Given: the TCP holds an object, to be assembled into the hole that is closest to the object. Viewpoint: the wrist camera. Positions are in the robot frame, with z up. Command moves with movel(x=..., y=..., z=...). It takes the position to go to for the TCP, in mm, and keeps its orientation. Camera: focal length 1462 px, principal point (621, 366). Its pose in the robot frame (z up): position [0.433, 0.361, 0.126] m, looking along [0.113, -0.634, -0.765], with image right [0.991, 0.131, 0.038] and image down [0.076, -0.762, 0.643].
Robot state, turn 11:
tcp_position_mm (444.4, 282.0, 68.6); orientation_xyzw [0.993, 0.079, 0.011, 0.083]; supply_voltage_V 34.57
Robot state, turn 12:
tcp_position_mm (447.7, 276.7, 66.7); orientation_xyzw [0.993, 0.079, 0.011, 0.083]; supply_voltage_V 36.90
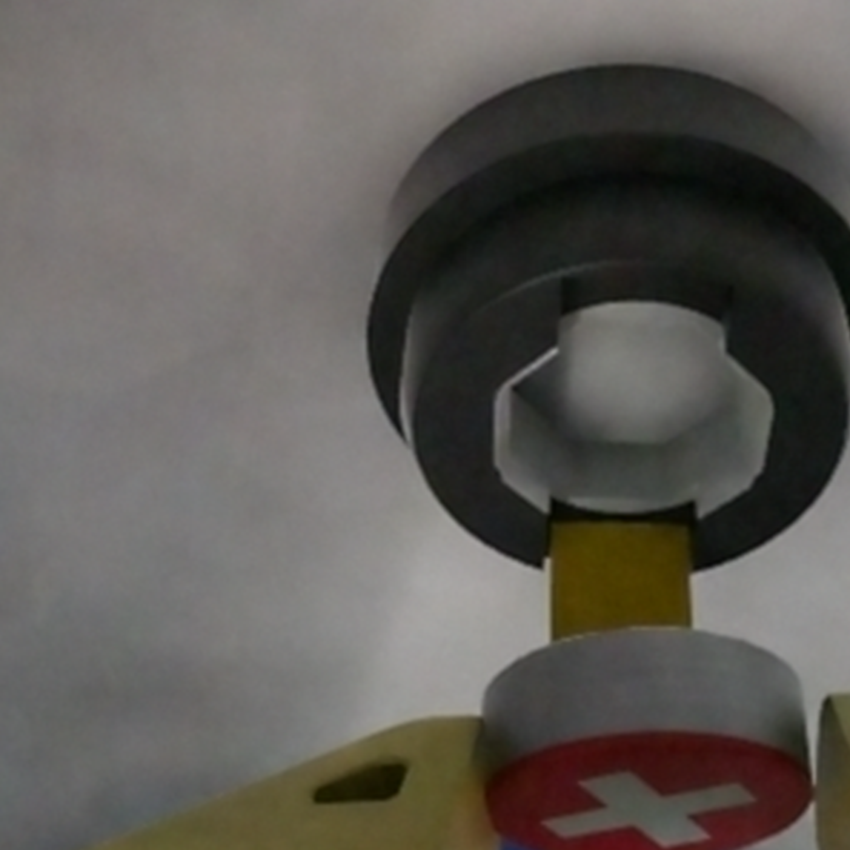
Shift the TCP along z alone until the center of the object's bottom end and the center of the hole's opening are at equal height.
movel(x=447.7, y=276.7, z=28.1)
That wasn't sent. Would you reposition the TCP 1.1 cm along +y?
movel(x=447.7, y=287.7, z=66.7)
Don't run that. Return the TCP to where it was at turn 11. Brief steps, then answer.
Now at (447.7, 276.7, 66.7)
Move by (-3.3, 5.3, 1.9)
x: 447.7 - 3.3 = 444.4
y: 276.7 + 5.3 = 282.0
z: 66.7 + 1.9 = 68.6
Answer: movel(x=444.4, y=282.0, z=68.6)
